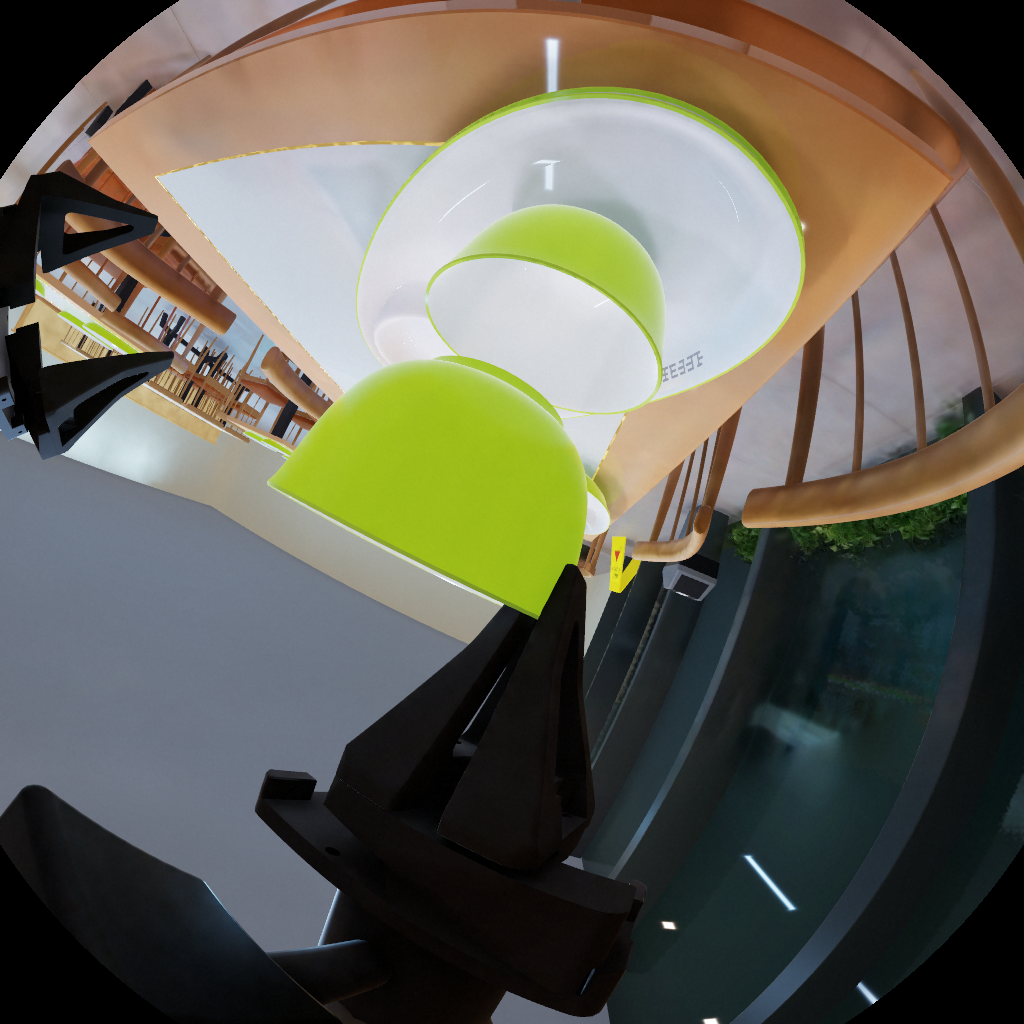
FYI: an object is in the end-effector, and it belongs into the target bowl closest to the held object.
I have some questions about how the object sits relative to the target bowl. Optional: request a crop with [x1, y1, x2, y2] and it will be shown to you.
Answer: [210, 90, 820, 700]
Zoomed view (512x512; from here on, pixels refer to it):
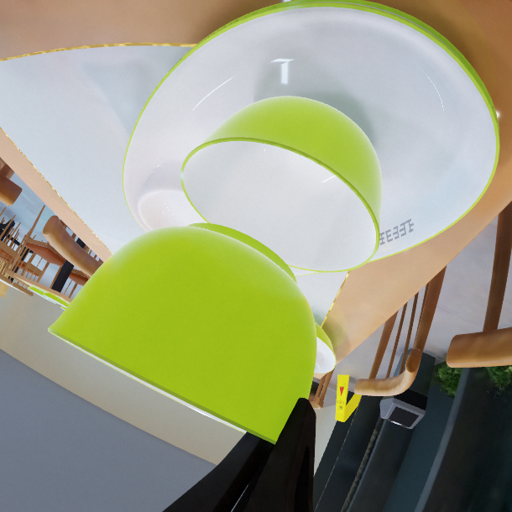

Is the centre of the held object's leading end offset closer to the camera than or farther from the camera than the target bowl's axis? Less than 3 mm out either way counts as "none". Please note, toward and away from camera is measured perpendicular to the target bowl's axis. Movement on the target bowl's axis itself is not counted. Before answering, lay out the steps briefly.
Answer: Leading end at (236, 265), target bowl at (275, 216)
Gap along the axis ≈ 40.5 mm
Pushed straight in, it lands at (269, 198)
Its miss has a component of 13.8 px closer to the camera
Scale that way ≈ 0.99 px/mm
Offset = 13.8 / 0.99 = 13.9 mm
So: Closer

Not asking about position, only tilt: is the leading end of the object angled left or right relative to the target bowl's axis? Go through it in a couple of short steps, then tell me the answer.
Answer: Leading end at (236, 265)
50 mm back along its center line: (185, 362)
If it were straight, that would be at (190, 365)
The difference has a component of 5.1 px left
At about 2.33 px/mm, that's 5.1 / 2.33 = 2.2 mm
Its back end leans asin(2.2 / 50) = 3° that way, so its leading end points right
So: Right

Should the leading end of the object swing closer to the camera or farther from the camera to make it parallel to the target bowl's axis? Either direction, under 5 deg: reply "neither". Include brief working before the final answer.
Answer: If it were straight, the object would be seen about 69° from end-on
It's seen about 66° from end-on
Its back end leans 69 - 66 = 3° closer to the camera, so its leading end points farther from the camera
So: neither

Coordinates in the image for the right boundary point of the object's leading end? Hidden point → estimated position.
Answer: (294, 295)

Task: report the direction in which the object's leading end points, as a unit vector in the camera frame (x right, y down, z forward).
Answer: [0.41, -0.88, 0.22]

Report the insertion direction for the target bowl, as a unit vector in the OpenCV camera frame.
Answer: [0.39, -0.91, 0.15]

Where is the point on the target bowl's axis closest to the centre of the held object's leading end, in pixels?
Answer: (245, 280)
